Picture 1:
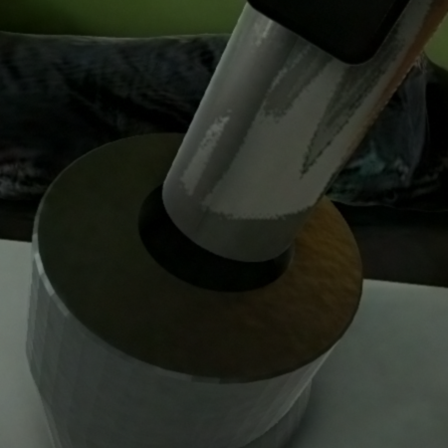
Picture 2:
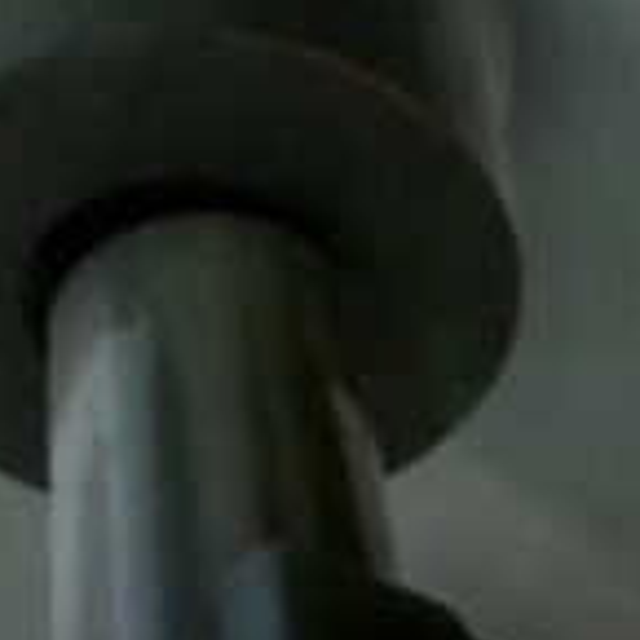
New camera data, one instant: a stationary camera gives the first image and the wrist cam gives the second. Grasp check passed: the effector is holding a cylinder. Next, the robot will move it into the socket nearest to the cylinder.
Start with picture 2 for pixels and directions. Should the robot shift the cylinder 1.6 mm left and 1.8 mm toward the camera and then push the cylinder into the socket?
No. That move goes the wrong way. Swing the cylinder's tail end 7° left, pivoting on its leading end. Shift the cylinder 1.6 mm left and 1.8 mm away from the camera. Then slide it straight in.
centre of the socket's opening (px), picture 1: (221, 226)
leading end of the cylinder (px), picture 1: (231, 209)
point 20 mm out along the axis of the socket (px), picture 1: (247, 161)
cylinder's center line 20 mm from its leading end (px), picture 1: (268, 143)
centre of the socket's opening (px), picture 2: (186, 308)
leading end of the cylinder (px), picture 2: (200, 322)
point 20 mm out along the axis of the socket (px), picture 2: (175, 444)
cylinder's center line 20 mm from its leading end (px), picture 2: (215, 463)
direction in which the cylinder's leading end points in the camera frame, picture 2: [-0.12, -0.66, 0.74]
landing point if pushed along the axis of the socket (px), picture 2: (201, 298)
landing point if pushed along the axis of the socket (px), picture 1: (226, 221)
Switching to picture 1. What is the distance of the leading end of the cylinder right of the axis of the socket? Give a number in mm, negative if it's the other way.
0.5
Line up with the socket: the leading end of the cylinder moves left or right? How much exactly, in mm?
0.5 mm left
